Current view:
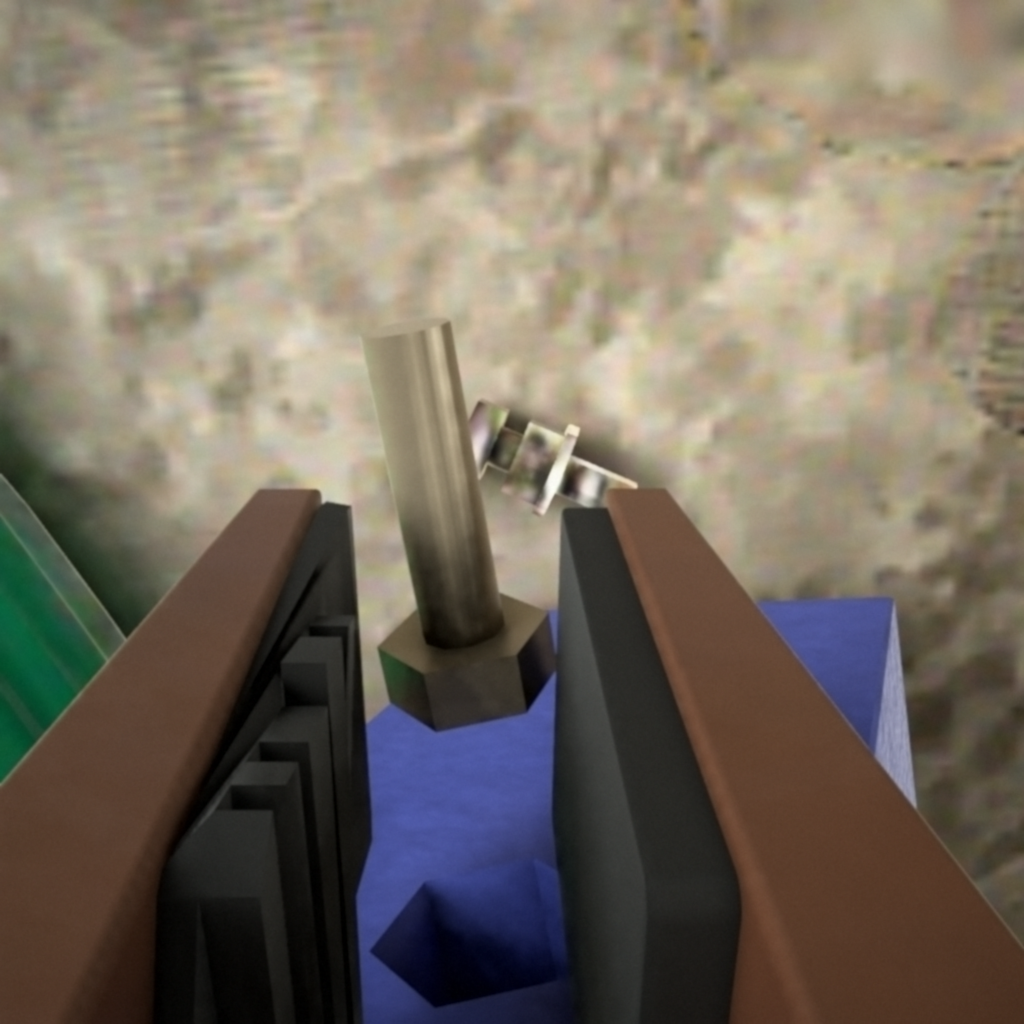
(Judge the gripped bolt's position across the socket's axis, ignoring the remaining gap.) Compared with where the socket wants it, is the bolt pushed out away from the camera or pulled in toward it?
Pulled in
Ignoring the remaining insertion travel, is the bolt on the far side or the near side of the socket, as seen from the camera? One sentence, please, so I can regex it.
It is on the near side.
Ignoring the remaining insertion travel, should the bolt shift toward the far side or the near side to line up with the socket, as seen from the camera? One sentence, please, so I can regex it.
It should shift toward the far side.
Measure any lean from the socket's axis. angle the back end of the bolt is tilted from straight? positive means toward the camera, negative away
+8°
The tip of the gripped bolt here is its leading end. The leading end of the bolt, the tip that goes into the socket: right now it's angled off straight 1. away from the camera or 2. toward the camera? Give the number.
1
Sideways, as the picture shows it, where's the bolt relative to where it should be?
Too far right
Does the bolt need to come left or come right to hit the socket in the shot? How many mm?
Left, 2.5 mm
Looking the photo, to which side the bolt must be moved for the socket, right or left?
Left
